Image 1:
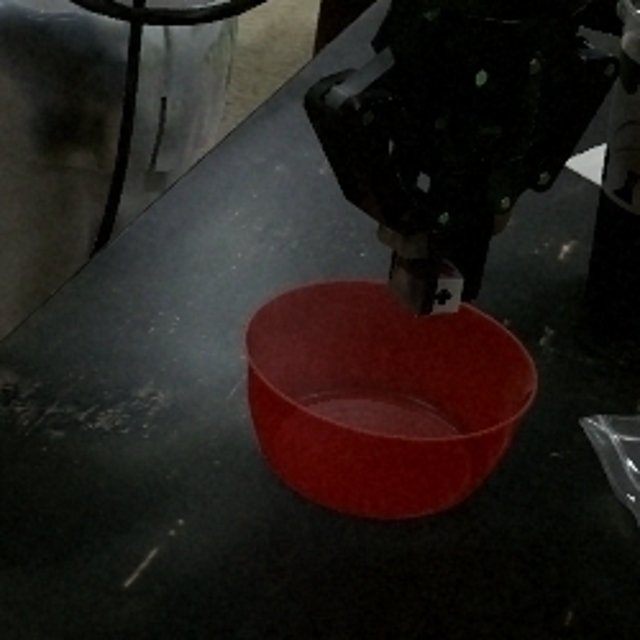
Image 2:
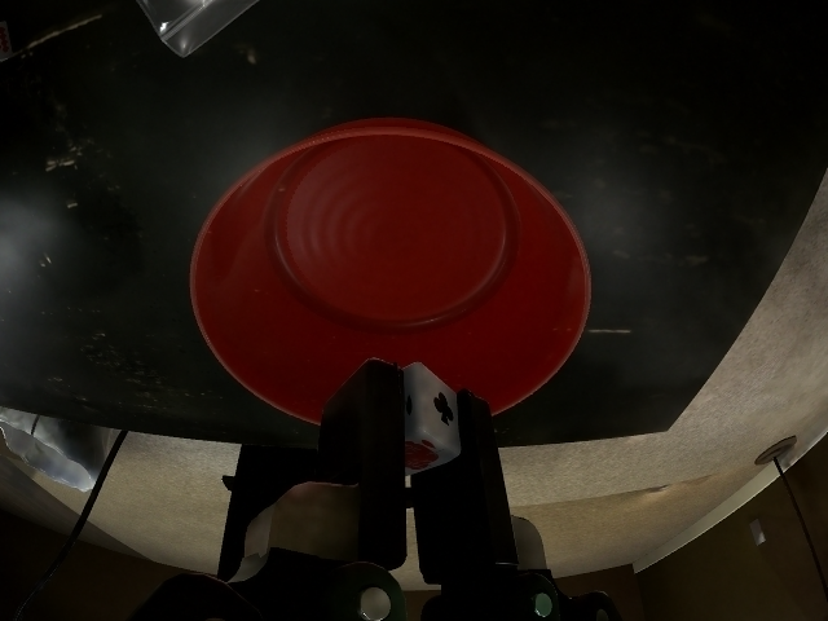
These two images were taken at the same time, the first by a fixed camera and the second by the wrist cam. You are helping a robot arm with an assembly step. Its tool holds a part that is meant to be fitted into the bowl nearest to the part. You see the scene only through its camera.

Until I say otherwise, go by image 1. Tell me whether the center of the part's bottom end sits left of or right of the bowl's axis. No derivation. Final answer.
right

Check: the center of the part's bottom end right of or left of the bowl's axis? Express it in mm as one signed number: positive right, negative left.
11.7

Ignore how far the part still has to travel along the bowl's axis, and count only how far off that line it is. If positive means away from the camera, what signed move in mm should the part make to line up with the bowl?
+8.0 mm

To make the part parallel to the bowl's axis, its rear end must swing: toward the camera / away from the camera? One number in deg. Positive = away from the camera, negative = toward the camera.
1
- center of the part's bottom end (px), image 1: [432, 303]
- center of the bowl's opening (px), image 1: [391, 353]
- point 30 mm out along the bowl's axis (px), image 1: [404, 288]
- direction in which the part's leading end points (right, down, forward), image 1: [-0.17, 0.87, 0.47]
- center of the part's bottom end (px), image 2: [409, 390]
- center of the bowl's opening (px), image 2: [388, 332]
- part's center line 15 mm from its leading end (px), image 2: [411, 452]
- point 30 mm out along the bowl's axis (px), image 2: [385, 421]
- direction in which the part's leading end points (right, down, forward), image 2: [-0.03, -0.68, 0.73]
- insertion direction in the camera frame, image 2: [-0.02, -0.68, 0.73]
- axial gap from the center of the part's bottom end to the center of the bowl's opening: 30.3 mm
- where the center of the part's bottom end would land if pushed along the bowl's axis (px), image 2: [408, 298]
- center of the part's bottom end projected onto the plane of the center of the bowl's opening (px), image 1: [418, 369]
